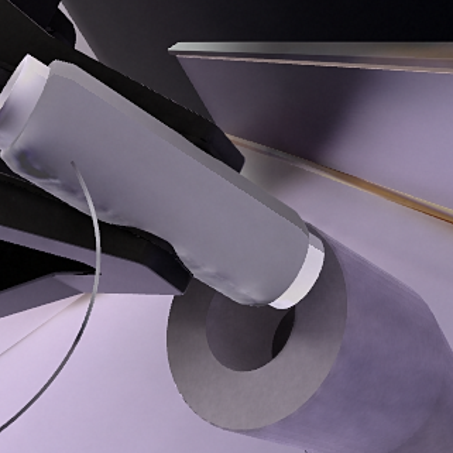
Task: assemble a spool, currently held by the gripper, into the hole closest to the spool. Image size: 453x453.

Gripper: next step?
Swing the spool's tail end 4.2° down in the image and 21.5° towards the camera, pivoting on its leading end. Shift the spool 10.9 mm down in the image and 7.6 mm away from the camera. Then slide it straight in.
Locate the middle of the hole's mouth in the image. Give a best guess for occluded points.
(248, 317)
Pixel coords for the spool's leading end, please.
(295, 272)
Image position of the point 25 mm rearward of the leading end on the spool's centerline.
(181, 202)
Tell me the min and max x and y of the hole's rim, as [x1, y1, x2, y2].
[205, 265, 295, 371]
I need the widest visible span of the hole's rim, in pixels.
109
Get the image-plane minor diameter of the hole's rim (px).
85
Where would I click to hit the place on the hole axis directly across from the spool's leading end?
(238, 313)
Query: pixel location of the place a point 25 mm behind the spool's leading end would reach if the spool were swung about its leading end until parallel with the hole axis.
(205, 224)
